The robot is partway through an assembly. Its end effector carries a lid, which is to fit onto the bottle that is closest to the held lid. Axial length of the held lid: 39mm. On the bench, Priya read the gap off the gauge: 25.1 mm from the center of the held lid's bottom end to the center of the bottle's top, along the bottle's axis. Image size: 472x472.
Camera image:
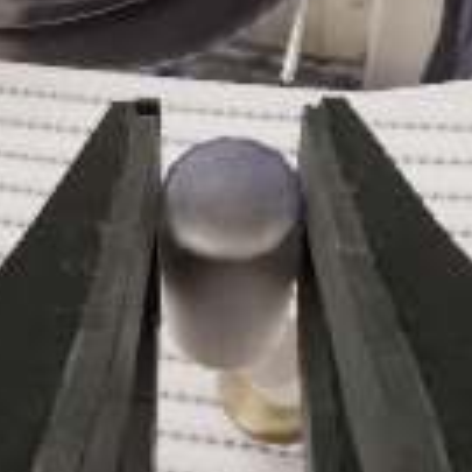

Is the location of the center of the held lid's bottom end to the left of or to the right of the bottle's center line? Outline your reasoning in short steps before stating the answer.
Bottom at (226, 317), bottle at (271, 350)
Gap along the axis ≈ 25.1 mm
Pushed straight on, it lands at (248, 346)
Its miss has a component of 22.4 px to the left
Scale that way ≈ 6.49 px/mm
Offset = 22.4 / 6.49 = 3.5 mm
So: left
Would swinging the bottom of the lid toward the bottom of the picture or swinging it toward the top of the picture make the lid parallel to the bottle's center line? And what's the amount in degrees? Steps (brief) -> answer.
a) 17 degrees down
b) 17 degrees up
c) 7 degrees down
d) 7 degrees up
Bottom at (226, 317)
30 mm back along its center line: (230, 229)
If it were straight, that would be at (186, 263)
The difference has a component of 34.9 px toward the top of the picture
At about 9.38 px/mm, that's 34.9 / 9.38 = 3.7 mm
Its top leans asin(3.7 / 30) = 7° that way, so its bottom points toward the bottom of the picture
So: d
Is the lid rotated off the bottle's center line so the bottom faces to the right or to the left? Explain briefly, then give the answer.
Bottom at (226, 317)
30 mm back along its center line: (230, 229)
If it were straight, that would be at (186, 263)
The difference has a component of 42.6 px to the right
At about 9.84 px/mm, that's 42.6 / 9.84 = 4.3 mm
Its top leans asin(4.3 / 30) = 8° that way, so its bottom points to the left
So: left
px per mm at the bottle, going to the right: 6.5
